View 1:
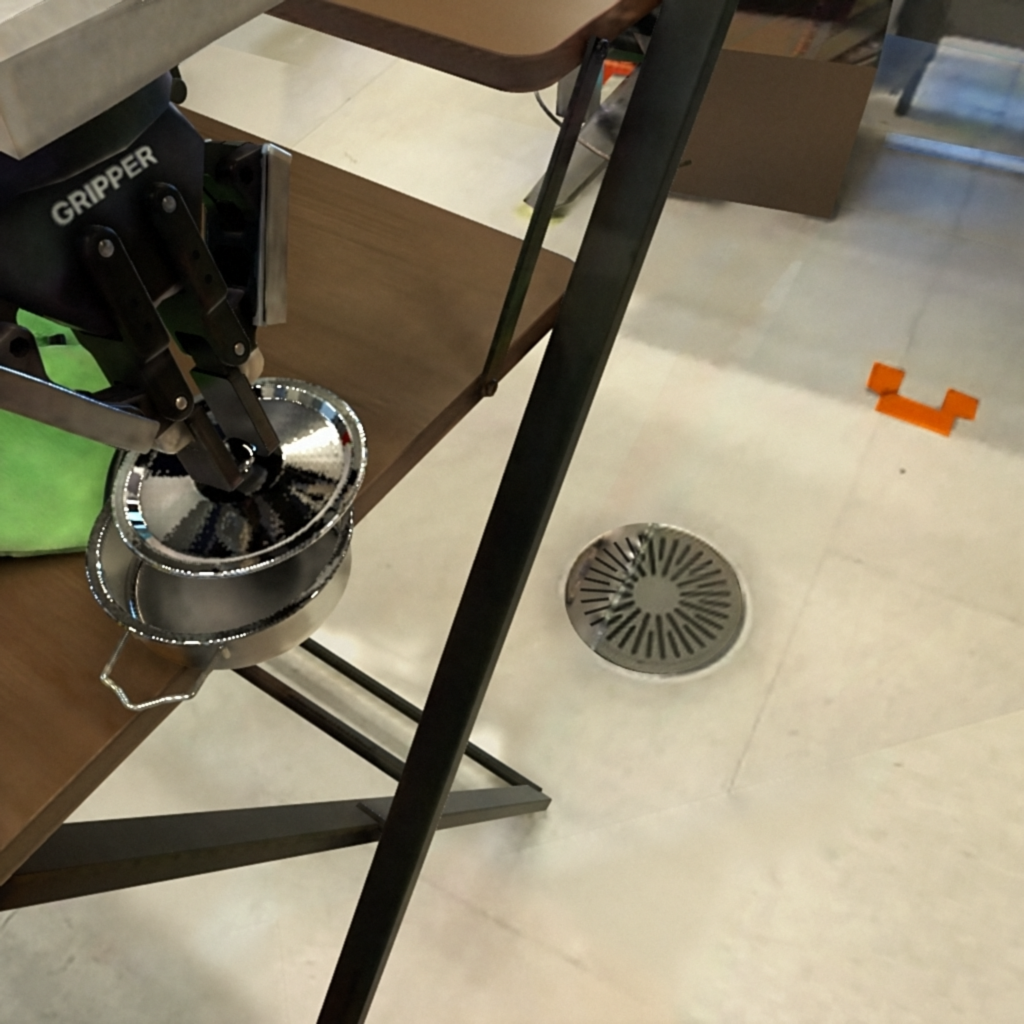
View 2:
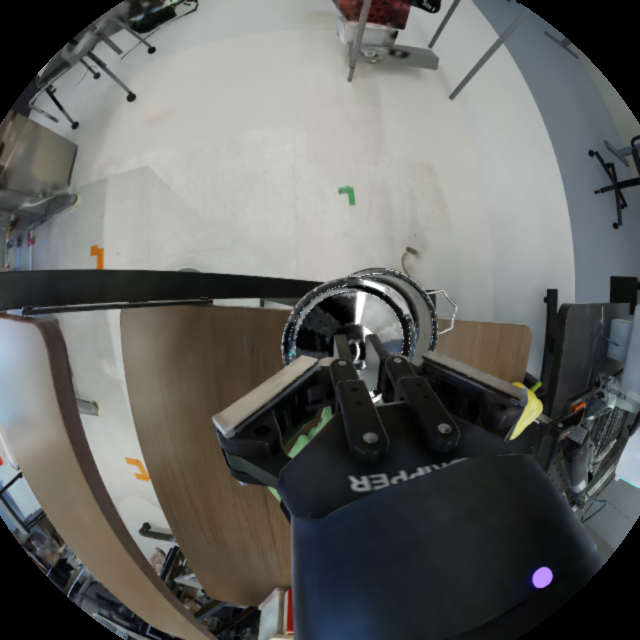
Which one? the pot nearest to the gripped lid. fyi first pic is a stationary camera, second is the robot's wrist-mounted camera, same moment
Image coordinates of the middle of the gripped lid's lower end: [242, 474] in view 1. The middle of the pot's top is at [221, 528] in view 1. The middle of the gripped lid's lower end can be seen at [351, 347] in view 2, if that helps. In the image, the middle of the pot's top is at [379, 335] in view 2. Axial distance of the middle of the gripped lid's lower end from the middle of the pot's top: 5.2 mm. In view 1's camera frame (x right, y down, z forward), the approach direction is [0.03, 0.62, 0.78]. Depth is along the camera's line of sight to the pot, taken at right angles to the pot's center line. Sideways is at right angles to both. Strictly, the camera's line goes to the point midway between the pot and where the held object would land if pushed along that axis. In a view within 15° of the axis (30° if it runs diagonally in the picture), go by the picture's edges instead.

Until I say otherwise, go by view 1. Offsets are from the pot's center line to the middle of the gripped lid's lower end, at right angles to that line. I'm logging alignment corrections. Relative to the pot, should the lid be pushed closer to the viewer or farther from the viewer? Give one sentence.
It should be pushed closer to the viewer.
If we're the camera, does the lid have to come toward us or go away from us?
toward us
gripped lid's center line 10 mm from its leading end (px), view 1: [233, 457]
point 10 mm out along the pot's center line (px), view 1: [213, 512]
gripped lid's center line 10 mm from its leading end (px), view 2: [354, 351]
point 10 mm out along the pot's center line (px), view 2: [383, 337]
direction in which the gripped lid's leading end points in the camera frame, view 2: [-0.09, -0.18, 0.98]
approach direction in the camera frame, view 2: [-0.04, -0.13, 0.99]
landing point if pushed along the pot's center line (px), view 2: [350, 345]
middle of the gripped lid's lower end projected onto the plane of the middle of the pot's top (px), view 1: [245, 482]
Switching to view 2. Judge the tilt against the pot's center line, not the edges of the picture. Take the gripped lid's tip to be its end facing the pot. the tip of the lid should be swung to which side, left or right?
right
